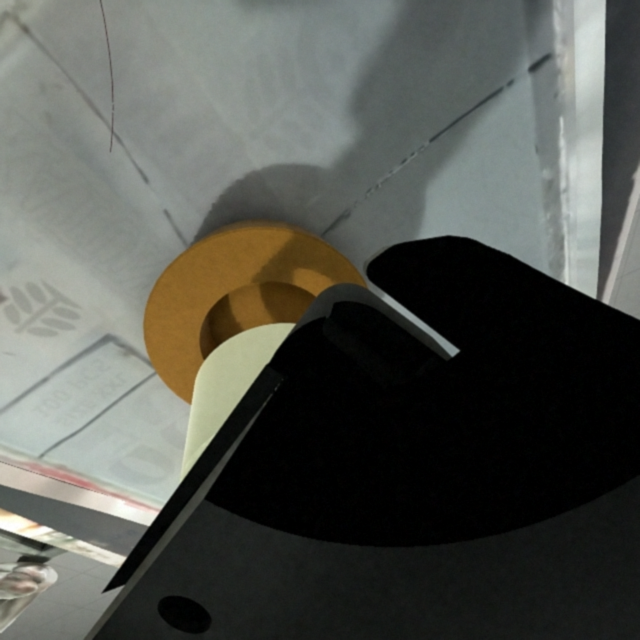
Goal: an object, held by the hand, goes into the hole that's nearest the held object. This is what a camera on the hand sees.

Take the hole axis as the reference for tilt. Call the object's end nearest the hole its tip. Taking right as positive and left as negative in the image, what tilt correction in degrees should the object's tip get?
6°
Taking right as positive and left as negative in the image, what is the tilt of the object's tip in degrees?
-6°
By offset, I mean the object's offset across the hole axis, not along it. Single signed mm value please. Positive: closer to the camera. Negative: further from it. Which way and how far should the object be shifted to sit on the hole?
10.6
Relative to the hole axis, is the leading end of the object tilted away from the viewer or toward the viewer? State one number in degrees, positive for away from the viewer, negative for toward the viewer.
-5
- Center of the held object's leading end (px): (276, 384)
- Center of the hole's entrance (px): (271, 344)
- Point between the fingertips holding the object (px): (347, 370)
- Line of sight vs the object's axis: 47 deg
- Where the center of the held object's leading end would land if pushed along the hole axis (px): (274, 357)
